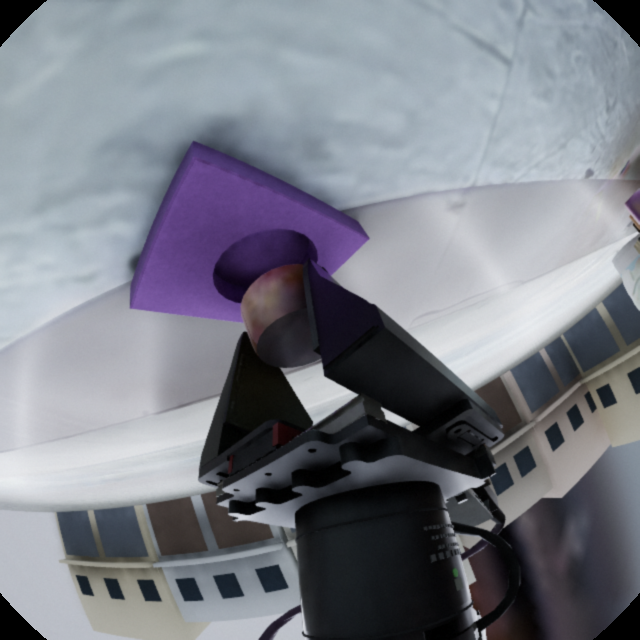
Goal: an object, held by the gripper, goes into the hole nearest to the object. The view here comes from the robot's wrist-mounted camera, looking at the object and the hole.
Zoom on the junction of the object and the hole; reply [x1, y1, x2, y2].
[170, 200, 390, 420]
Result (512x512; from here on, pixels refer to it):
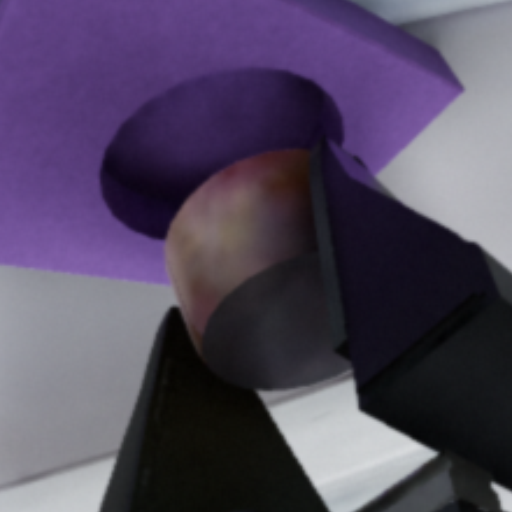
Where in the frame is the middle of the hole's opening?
(225,165)
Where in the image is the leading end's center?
(274,234)
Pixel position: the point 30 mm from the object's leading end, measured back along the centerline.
(309,327)
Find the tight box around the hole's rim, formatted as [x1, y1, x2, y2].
[99, 66, 344, 242]
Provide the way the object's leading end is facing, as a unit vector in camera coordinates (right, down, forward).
[-0.32, -0.72, 0.61]
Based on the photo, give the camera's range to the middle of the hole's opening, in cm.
15.7 cm
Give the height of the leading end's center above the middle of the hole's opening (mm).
9.6 mm
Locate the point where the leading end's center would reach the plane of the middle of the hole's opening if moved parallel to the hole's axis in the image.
(263,204)
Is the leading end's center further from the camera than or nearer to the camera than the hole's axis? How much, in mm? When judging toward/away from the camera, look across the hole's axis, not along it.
Further, 19.7 mm
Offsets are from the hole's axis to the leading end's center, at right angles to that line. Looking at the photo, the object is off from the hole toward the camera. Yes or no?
No
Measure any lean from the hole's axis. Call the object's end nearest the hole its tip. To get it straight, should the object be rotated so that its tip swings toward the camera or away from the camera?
Toward the camera
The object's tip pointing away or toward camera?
away
